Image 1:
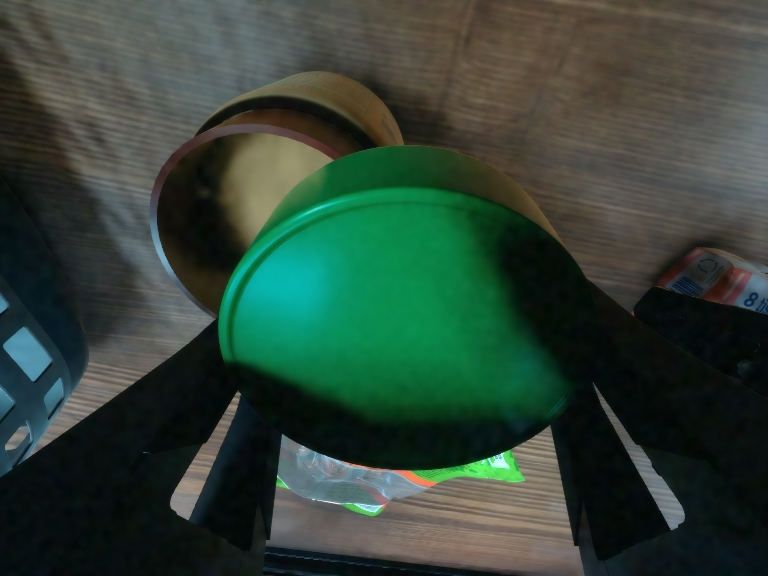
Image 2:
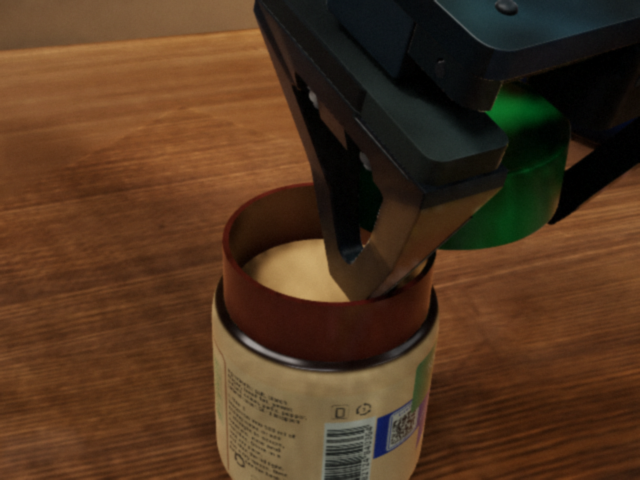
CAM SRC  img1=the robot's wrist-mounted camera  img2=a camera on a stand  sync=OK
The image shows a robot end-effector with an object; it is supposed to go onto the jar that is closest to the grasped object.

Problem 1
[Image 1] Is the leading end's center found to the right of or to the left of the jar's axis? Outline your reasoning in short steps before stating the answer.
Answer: Leading end at x=403, y=299, jar at x=273, y=252
Gap along the axis ≈ 12.6 mm
Pushed straight on, it lands at x=403, y=269
Its miss has a component of 129.8 px right
Scale that way ≈ 4.08 px/mm
Offset = 129.8 / 4.08 = 31.8 mm
Final answer: right
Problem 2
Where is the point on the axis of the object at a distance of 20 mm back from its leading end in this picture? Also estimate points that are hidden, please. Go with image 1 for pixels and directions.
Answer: x=403, y=364
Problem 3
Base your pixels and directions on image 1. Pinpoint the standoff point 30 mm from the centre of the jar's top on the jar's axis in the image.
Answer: x=227, y=332
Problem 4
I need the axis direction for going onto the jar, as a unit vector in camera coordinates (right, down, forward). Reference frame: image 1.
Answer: [0.03, -0.56, 0.83]
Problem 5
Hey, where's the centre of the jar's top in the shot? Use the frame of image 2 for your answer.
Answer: x=329, y=238
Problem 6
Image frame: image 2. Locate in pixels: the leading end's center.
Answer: x=438, y=181
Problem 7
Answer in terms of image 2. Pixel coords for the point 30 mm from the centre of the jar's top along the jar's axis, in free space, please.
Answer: x=334, y=142
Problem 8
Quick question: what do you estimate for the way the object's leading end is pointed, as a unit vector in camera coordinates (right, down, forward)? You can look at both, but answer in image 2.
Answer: [-0.03, 0.81, 0.58]
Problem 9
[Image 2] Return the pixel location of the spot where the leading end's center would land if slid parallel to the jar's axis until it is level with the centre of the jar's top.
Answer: x=433, y=218
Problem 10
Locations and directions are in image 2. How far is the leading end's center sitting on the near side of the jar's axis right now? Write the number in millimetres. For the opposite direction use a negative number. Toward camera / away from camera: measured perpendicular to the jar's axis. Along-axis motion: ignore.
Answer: -14.7
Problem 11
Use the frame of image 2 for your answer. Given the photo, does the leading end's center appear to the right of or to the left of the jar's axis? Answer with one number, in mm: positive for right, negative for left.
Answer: 28.7
